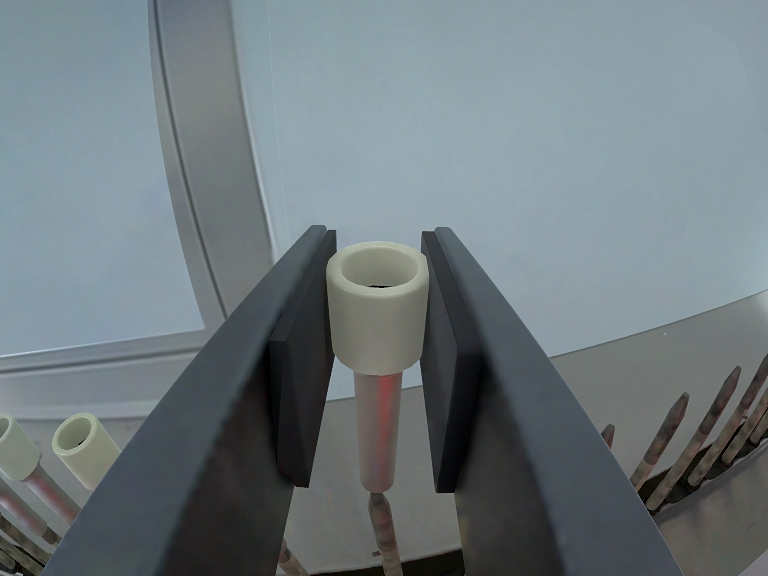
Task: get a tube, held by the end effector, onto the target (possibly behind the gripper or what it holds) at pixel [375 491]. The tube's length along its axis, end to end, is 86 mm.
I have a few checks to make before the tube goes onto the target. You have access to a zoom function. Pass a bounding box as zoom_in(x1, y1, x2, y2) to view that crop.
zoom_in(340, 420, 440, 520)
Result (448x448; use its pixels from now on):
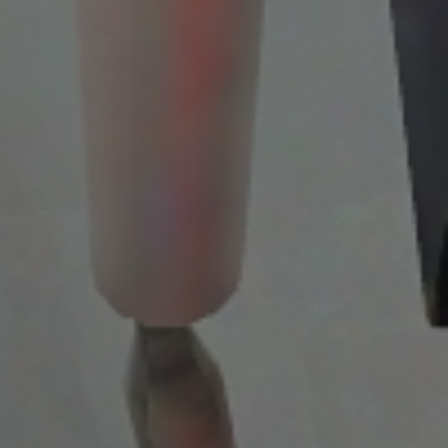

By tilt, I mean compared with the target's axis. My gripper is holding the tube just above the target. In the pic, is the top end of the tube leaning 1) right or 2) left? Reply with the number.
1

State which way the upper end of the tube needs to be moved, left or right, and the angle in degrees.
Left, 5 degrees

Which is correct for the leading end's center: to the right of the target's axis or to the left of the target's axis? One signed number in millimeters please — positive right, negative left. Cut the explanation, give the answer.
+1.5

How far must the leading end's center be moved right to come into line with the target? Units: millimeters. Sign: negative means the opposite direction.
-1.5

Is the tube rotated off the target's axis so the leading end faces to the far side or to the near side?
Far side

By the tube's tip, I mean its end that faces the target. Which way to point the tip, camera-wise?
Toward the camera.

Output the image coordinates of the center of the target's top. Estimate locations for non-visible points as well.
(159, 319)

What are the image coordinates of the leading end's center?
(166, 261)

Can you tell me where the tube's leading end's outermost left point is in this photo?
(89, 271)

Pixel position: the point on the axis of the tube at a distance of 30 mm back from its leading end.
(168, 51)

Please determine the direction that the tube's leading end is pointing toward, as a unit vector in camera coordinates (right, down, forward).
[-0.02, 0.83, 0.56]

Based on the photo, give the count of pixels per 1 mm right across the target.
12.1

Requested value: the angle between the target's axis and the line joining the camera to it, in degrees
31 deg

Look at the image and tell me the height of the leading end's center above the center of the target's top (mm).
9.2 mm

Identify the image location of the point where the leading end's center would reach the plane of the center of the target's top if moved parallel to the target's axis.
(177, 317)

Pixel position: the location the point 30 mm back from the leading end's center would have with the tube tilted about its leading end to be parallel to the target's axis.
(122, 25)
